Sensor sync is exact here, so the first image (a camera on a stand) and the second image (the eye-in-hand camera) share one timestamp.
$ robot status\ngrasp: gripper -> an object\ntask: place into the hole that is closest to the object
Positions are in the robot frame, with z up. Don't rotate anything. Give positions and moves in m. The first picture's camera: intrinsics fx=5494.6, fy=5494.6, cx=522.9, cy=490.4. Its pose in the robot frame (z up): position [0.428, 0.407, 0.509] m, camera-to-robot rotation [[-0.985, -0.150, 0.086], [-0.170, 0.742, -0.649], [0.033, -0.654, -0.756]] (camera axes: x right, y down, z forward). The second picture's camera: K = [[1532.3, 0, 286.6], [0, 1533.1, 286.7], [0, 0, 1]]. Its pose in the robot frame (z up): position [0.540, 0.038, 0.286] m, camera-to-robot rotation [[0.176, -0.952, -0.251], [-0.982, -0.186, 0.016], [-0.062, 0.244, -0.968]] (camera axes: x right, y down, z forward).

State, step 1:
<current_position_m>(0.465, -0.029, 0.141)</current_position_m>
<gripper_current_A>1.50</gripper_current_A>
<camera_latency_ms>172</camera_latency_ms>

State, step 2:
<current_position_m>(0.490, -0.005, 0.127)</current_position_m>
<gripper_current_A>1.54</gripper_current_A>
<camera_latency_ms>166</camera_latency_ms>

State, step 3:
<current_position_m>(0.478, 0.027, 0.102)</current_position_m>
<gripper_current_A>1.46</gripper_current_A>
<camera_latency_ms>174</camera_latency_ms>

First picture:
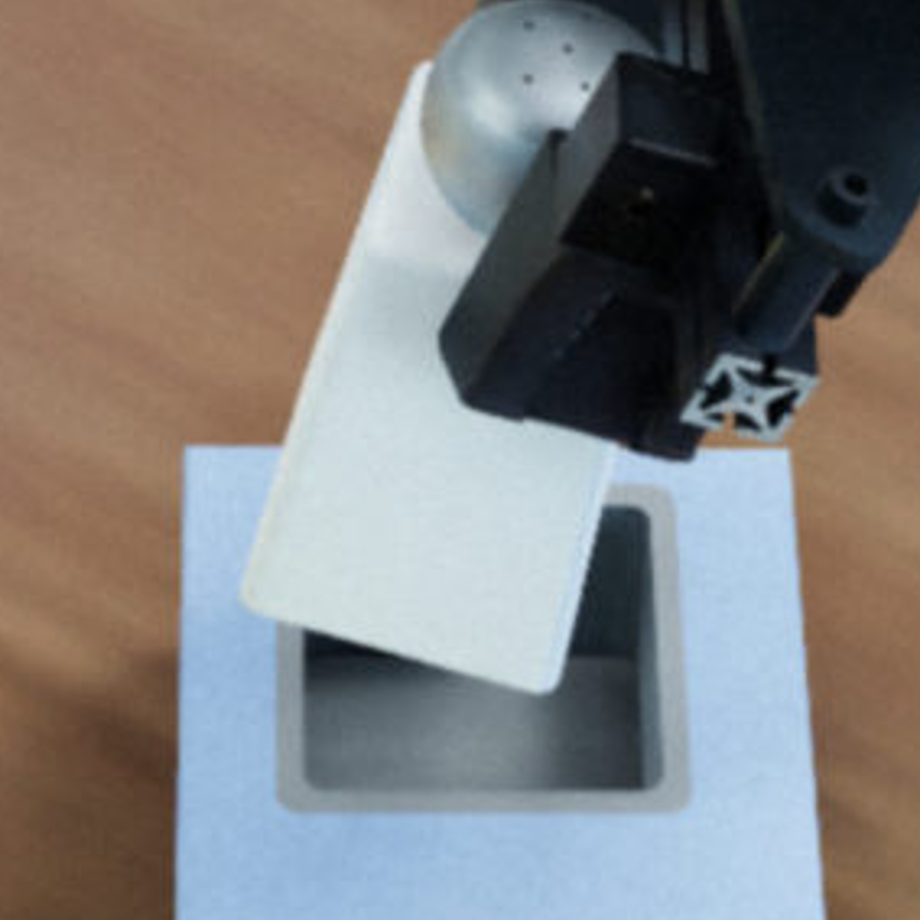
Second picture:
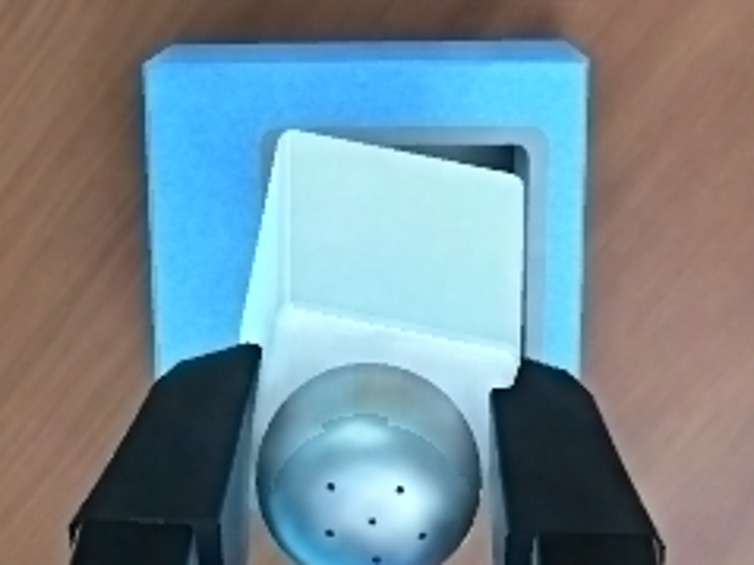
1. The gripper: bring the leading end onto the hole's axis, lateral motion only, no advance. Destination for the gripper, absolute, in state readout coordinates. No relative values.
(0.472, 0.022, 0.102)
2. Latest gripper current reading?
1.46 A
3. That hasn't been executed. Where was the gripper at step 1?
(0.465, -0.029, 0.141)
